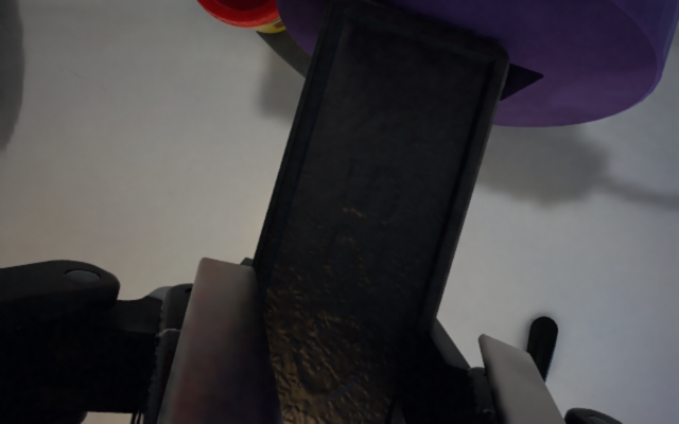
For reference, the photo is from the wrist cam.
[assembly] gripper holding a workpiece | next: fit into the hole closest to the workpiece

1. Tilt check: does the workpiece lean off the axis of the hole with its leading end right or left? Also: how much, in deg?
left, 1°

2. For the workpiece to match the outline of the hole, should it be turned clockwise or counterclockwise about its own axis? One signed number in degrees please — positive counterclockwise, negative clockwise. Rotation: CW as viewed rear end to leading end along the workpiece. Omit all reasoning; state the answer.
1

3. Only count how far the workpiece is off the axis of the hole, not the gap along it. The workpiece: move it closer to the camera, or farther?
Farther

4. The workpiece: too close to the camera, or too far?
Too close

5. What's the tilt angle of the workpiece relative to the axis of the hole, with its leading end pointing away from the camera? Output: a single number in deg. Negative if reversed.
0

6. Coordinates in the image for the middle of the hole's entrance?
(445, 65)

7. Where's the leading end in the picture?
(411, 39)

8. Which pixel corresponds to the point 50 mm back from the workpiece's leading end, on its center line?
(363, 204)

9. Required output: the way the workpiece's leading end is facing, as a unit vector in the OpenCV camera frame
[0.28, -0.96, 0.00]

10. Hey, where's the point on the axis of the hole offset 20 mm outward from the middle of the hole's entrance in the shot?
(427, 125)

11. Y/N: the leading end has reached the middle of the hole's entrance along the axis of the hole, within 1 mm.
yes

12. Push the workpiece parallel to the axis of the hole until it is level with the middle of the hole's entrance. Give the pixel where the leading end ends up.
(412, 36)

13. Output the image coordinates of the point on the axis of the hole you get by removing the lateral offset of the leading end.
(444, 68)
